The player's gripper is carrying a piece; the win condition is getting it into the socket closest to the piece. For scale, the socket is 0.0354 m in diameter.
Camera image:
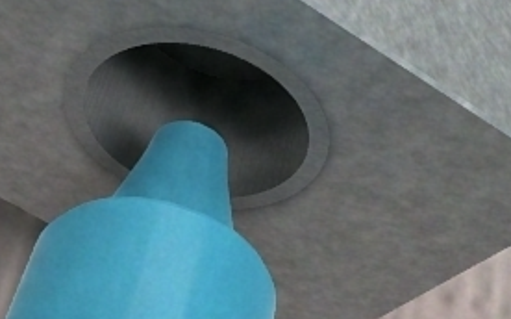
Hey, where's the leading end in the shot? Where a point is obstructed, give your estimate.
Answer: (191, 143)
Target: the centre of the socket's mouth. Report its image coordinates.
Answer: (194, 125)
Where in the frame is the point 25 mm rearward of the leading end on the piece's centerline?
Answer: (154, 278)
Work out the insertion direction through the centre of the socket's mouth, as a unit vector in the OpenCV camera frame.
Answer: [0.18, -0.64, 0.75]
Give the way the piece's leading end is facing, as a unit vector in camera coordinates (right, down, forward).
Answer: [0.15, -0.59, 0.80]
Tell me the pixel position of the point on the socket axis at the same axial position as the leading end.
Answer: (191, 135)
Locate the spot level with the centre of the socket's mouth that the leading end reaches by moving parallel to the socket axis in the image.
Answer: (194, 133)
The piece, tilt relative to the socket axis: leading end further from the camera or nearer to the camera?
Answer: further
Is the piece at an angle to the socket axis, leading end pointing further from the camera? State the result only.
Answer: yes
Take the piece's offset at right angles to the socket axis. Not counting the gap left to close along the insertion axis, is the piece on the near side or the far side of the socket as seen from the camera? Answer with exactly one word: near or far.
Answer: far
